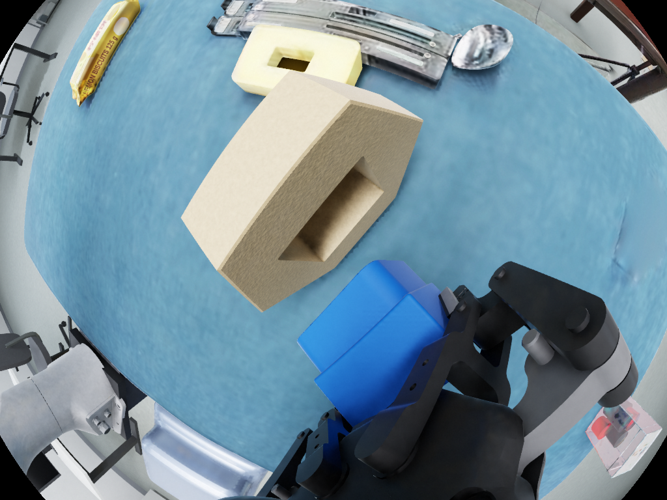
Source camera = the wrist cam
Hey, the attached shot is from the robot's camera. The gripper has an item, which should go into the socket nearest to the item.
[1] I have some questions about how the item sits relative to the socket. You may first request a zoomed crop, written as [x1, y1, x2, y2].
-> [100, 90, 460, 450]
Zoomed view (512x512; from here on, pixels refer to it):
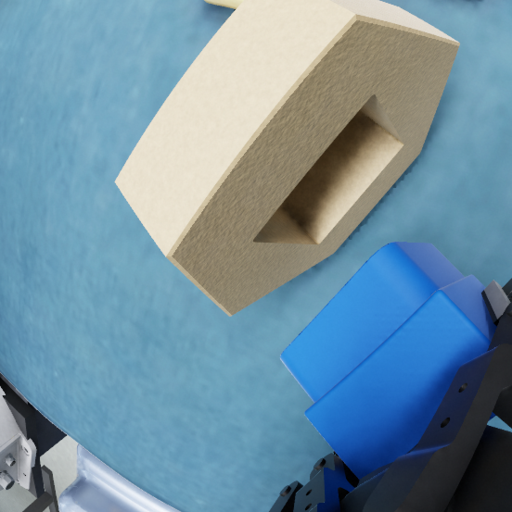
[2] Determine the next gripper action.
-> Tilt the item's back end 3 deg toward the top of the picture and 7 deg further from the camera, pivoting on its leading end. Turn it 7 deg clockwise, as seen from its back end. Move the item 26.7 mm toward the top of the picture and 3.3 mm further from the camera. Then guide it straight in.
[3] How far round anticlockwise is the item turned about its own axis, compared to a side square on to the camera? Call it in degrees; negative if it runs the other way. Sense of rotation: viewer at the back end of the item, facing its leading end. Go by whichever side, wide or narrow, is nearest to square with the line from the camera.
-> +23
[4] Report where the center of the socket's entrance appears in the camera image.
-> (340, 184)
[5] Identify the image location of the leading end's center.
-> (362, 298)
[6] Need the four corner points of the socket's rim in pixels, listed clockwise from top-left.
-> (374, 93), (404, 144), (318, 244), (251, 241)
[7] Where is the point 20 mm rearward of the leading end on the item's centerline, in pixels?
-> (397, 337)
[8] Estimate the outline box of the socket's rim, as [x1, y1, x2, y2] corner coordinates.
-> [251, 93, 404, 244]
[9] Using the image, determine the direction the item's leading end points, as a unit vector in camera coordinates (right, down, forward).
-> [-0.62, -0.68, 0.39]
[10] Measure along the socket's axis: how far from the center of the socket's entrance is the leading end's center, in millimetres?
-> 38.8 mm
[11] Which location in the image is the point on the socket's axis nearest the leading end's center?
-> (411, 248)
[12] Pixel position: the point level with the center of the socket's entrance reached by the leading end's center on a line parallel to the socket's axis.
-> (293, 230)
